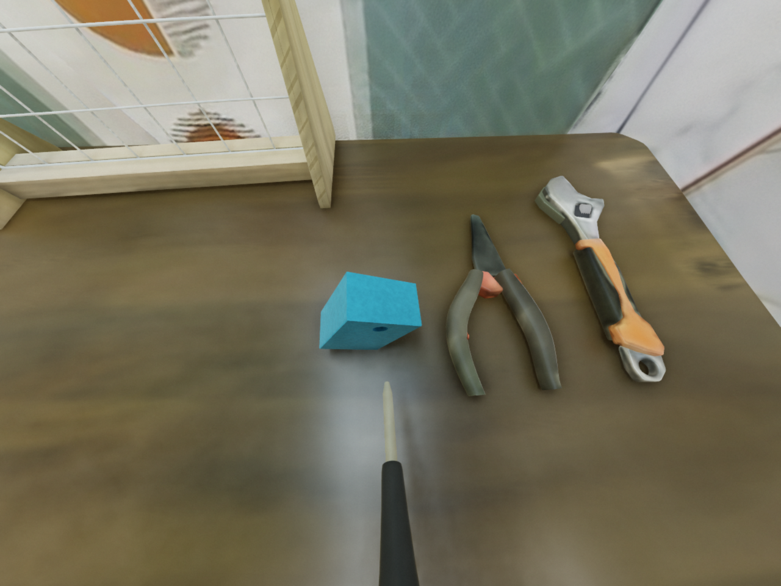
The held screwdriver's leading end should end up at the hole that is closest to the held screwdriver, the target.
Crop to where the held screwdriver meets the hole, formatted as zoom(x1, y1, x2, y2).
zoom(300, 310, 460, 470)
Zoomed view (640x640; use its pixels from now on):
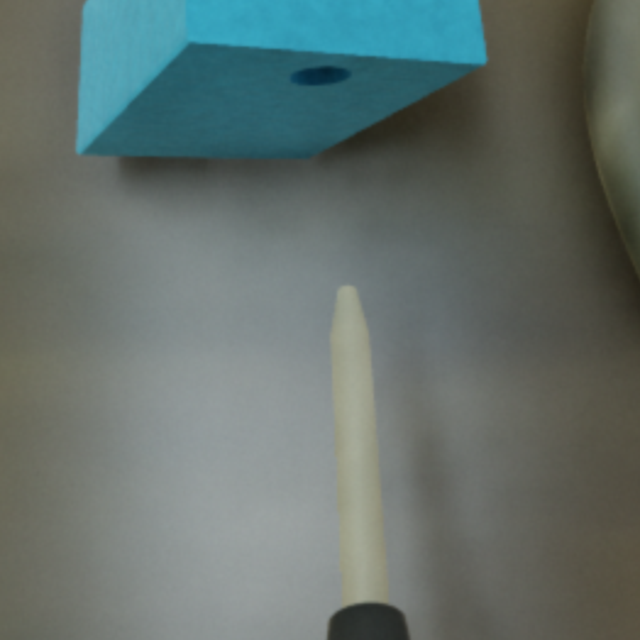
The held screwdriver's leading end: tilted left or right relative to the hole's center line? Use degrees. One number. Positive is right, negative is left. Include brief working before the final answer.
Leading end at (347, 290)
30 mm back along its center line: (363, 561)
If it were straight, that would be at (367, 571)
The difference has a component of 4.3 px left
At about 9.26 px/mm, that's 4.3 / 9.26 = 0.5 mm
Its tail end leans asin(0.5 / 30) = 1° that way, so its leading end points right
So: +1
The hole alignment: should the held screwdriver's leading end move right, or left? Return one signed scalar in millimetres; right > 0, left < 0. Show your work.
Leading end at (347, 290), hole at (320, 76)
Gap along the axis ≈ 29.4 mm
Pushed straight in, it lands at (331, 67)
Its miss has a component of 11.5 px right
Scale that way ≈ 7.03 px/mm
Offset = 11.5 / 7.03 = 1.6 mm
So: -1.6
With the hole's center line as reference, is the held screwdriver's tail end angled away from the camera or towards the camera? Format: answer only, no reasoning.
Towards
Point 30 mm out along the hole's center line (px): (335, 298)
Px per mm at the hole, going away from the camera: 2.0
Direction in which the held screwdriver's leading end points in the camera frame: [-0.07, -0.63, 0.77]
